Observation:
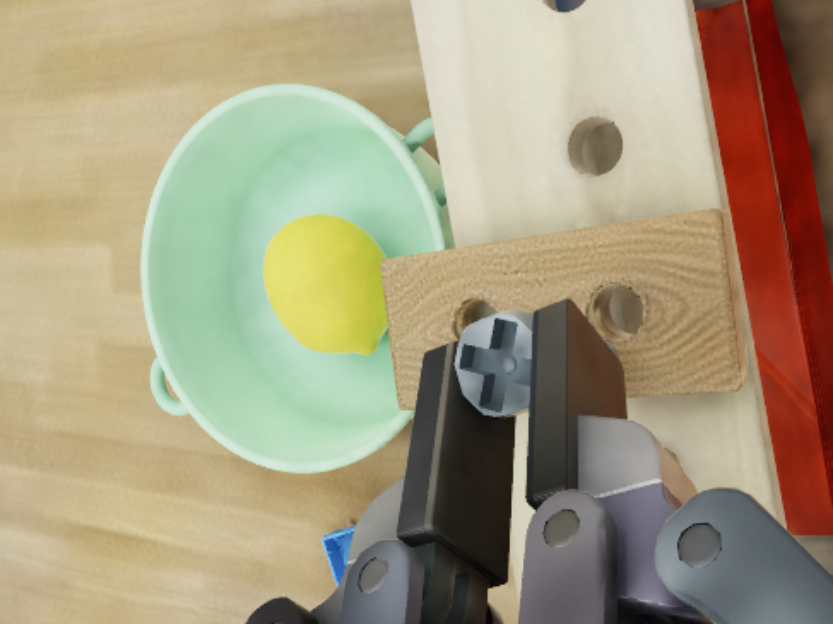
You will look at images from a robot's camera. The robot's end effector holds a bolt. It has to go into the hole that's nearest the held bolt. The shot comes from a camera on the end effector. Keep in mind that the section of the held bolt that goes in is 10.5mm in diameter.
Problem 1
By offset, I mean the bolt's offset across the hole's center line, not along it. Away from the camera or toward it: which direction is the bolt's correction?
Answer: Toward the camera.
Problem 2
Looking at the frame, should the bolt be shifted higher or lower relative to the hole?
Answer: Higher
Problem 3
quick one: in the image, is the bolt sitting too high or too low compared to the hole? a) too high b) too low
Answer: b
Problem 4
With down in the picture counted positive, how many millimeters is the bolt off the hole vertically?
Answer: 9.1 mm
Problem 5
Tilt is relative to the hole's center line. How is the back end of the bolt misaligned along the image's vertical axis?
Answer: Tilted up
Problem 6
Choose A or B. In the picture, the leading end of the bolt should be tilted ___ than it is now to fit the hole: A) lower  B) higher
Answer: B
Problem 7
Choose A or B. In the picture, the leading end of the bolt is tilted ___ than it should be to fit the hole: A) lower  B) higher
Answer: A
